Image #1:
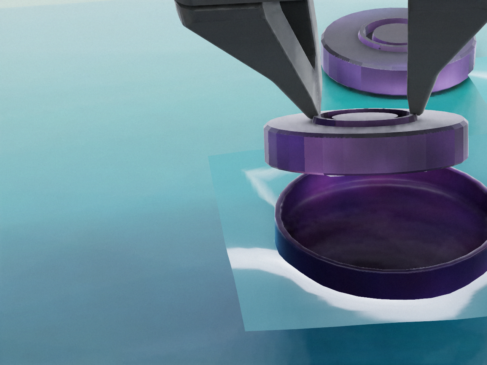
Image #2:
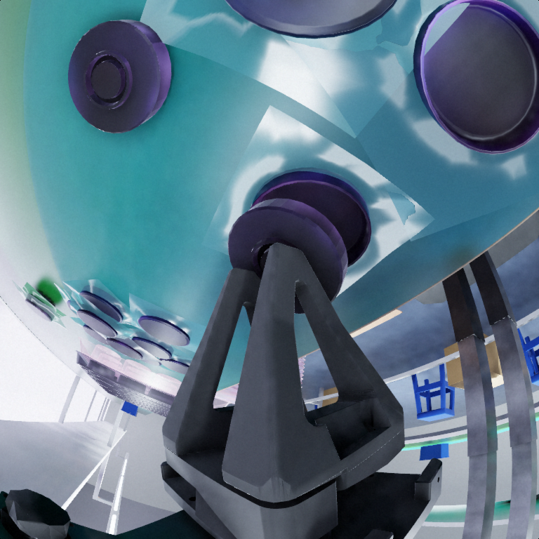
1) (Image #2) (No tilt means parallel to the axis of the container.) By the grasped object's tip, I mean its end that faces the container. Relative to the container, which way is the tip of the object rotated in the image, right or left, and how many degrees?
Right, 17 degrees
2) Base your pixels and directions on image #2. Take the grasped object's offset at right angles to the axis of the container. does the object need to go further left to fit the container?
no
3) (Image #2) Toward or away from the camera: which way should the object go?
Toward the camera
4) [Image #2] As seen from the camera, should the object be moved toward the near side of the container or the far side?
near
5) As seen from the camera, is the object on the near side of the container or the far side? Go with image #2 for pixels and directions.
far
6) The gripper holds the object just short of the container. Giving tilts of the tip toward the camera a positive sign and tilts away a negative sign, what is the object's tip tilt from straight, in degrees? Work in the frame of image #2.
-11°
